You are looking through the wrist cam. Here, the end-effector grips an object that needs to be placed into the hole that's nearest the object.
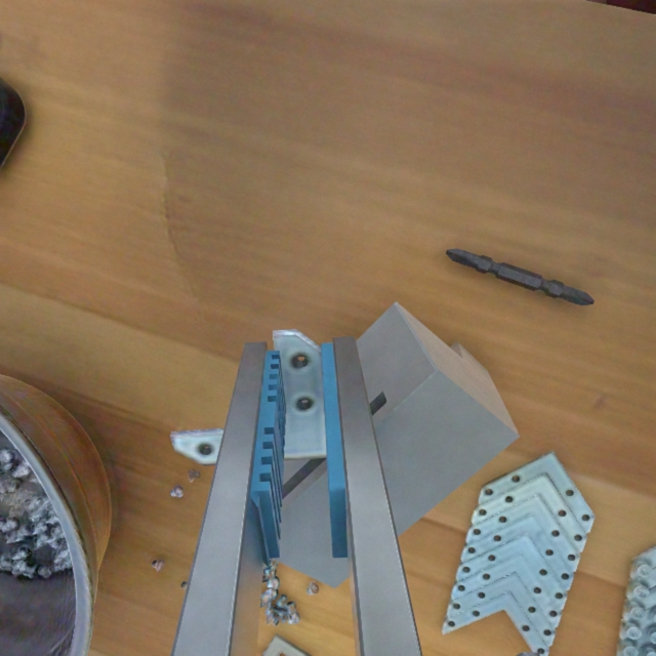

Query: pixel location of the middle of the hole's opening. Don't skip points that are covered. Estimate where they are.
[325, 452]
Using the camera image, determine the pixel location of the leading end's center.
[331, 455]
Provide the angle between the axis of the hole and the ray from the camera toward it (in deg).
59
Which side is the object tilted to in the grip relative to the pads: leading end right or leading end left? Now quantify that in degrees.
45 degrees right
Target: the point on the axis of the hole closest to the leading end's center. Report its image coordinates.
[323, 451]
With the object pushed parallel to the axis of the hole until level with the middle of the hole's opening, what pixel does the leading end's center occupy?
[332, 456]
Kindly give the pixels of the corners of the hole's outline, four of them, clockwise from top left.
[269, 497], [382, 390], [387, 401], [270, 510]
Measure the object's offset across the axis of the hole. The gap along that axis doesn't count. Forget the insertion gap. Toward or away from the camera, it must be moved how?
Away from the camera
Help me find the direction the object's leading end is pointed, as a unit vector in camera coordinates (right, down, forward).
[0.73, 0.55, 0.40]
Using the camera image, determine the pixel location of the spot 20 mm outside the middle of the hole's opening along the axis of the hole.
[275, 421]
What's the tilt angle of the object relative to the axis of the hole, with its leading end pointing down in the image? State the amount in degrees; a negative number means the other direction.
-1
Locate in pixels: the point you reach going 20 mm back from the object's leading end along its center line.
[280, 424]
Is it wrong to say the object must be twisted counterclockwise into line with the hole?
No
